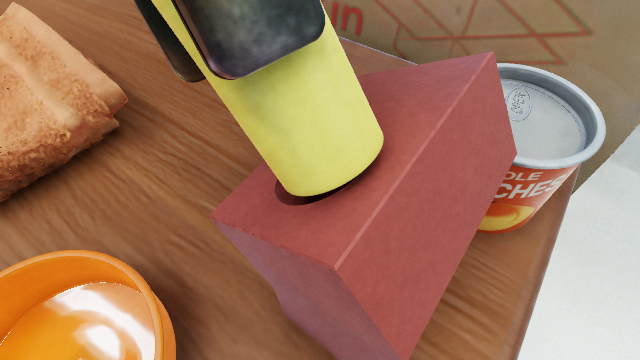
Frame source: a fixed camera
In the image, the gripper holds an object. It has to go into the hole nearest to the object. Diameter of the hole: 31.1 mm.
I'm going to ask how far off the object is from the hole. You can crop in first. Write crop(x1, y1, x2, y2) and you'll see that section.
crop(220, 10, 470, 260)
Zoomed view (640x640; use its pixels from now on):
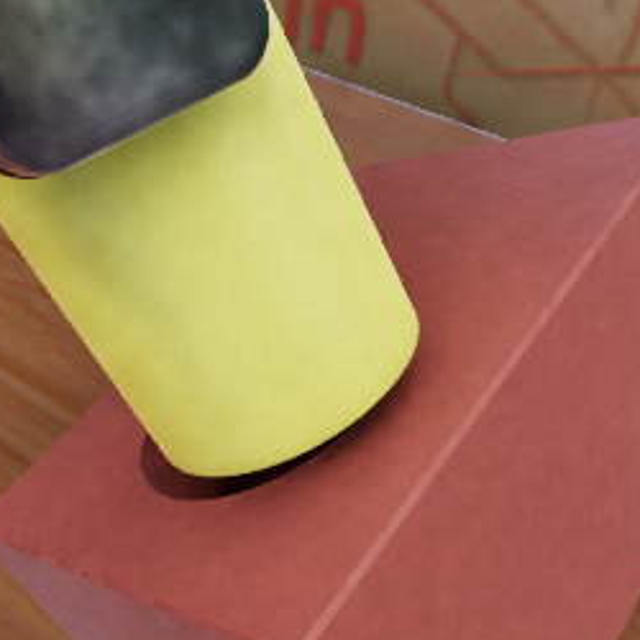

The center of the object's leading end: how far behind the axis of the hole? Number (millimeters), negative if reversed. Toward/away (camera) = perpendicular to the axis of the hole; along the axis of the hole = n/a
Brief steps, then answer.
Leading end at [285, 379], hole at [260, 398]
Gap along the axis ≈ 3.0 mm
Pushed straight in, it lands at [298, 401]
Its miss has a component of 21.5 px toward the viewer
Scale that way ≈ 4.48 px/mm
Offset = 21.5 / 4.48 = 4.8 mm
=> -4.8

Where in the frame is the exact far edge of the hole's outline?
[231, 347]

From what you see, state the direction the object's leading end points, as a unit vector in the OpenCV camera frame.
[0.47, 0.74, 0.49]

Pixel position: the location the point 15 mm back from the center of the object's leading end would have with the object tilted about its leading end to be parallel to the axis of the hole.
[215, 260]

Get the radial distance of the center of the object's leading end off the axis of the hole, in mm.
5.9
